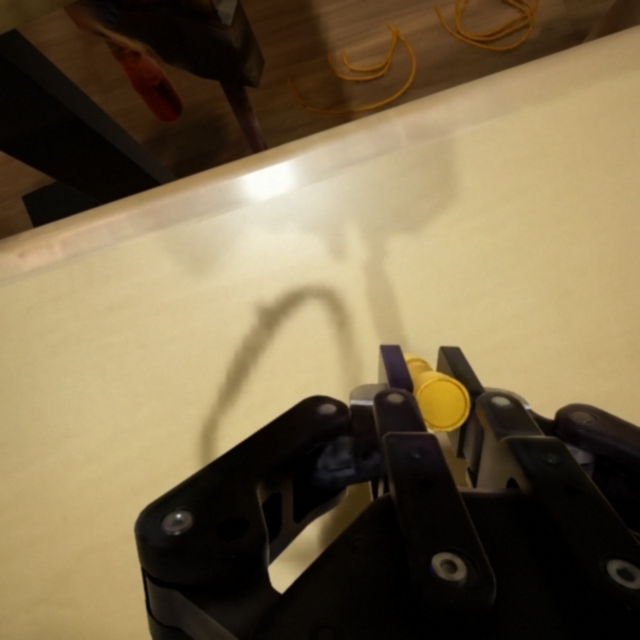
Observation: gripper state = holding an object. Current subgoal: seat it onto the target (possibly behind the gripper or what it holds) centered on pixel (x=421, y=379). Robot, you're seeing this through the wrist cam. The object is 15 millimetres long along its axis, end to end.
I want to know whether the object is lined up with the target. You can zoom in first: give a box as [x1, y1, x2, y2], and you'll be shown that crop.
[360, 330, 470, 440]
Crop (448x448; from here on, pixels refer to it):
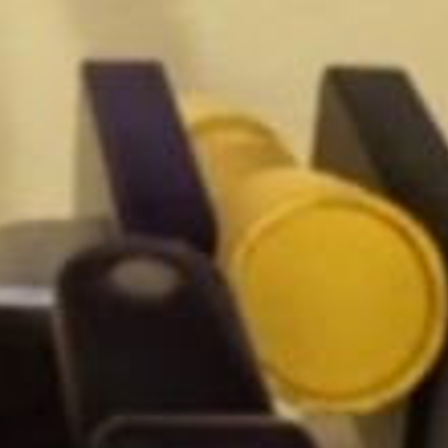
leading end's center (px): (290, 268)
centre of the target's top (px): (250, 200)
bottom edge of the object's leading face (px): (291, 370)
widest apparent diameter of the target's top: 121 px
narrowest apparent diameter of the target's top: 118 px
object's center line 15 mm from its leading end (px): (336, 302)
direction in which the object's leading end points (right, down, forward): [0.04, 0.02, 1.00]

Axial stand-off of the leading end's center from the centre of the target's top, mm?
Hard to tell from nearly end-on: roughly 34 to 54 mm. A side view would settle it.
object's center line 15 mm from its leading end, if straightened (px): (337, 302)
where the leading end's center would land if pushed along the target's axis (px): (204, 206)

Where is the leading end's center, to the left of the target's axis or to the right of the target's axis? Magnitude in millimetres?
left, 4 mm

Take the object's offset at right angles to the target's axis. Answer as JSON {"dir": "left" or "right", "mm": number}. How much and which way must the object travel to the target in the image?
{"dir": "right", "mm": 4}

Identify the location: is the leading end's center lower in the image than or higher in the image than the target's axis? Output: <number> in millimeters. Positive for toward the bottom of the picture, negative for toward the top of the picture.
1
